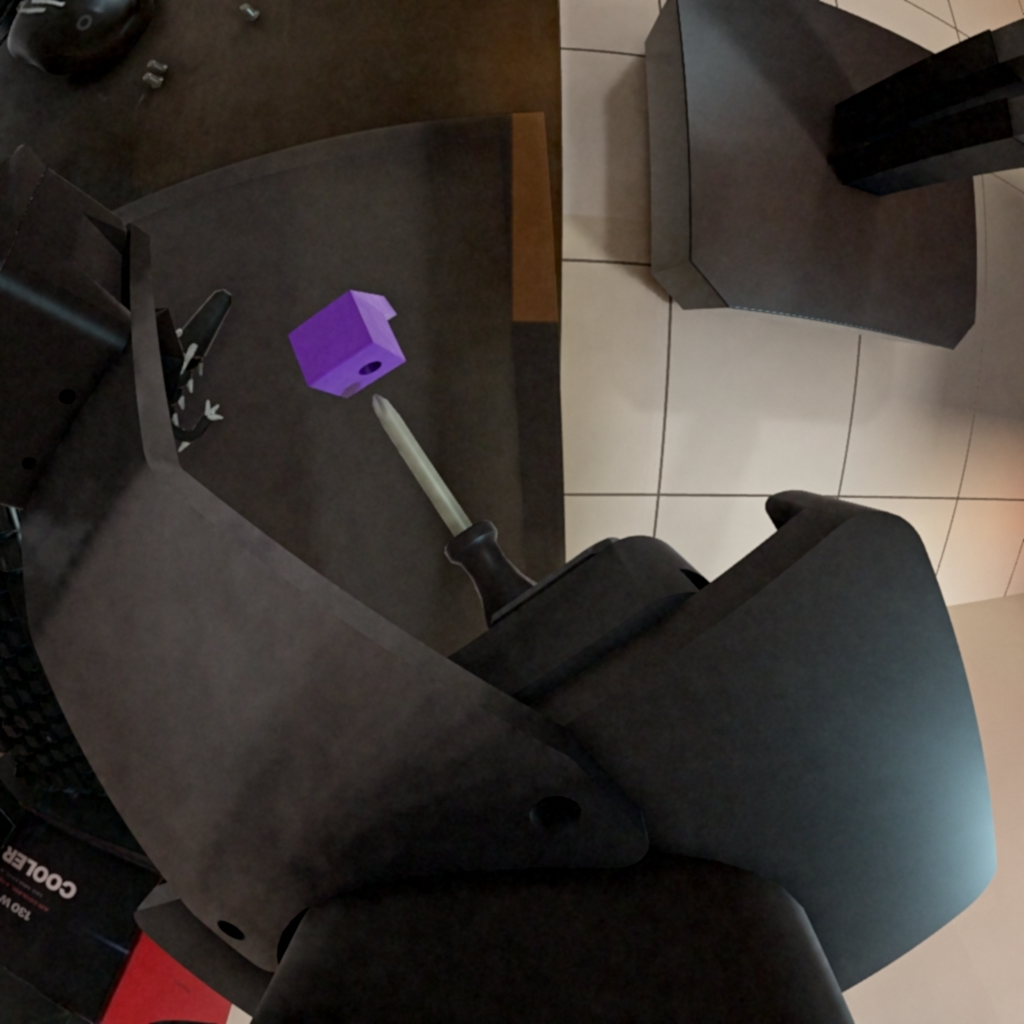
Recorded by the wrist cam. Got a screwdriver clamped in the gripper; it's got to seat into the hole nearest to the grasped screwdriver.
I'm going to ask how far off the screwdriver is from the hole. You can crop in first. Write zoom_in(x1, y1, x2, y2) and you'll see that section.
zoom_in(320, 330, 470, 480)
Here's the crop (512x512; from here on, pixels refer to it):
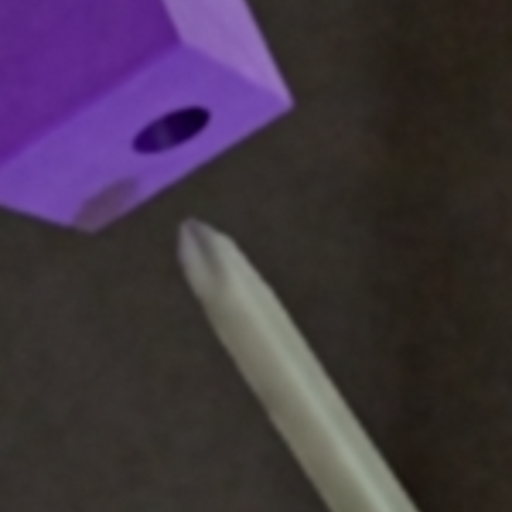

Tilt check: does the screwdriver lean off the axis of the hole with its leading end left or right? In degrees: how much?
7° left

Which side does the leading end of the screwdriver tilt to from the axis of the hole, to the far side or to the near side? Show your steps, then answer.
If it were straight, the screwdriver would be seen about 69° from end-on
It's seen about 59° from end-on
Its tail end leans 69 - 59 = 10° to the near side, so its leading end points to the far side
So: far side

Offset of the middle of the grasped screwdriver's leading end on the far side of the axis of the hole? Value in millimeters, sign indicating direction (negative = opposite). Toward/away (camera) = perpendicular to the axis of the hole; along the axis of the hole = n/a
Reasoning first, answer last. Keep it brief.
Leading end at x=187, y=224, hole at x=171, y=130
Gap along the axis ≈ 8.7 mm
Pushed straight in, it lands at x=152, y=144
Its miss has a component of 4.2 px to the far side
Scale that way ≈ 4.37 px/mm
Offset = 4.2 / 4.37 = 1.0 mm
So: 1.0

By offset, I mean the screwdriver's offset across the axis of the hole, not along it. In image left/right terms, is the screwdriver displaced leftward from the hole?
Yes

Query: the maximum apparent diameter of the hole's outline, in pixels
85

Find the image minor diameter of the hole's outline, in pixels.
34

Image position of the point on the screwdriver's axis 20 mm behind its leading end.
x=296, y=392

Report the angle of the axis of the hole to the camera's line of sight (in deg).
66

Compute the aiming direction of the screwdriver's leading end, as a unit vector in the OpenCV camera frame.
[-0.56, -0.80, 0.20]

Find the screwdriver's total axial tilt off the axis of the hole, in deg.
12
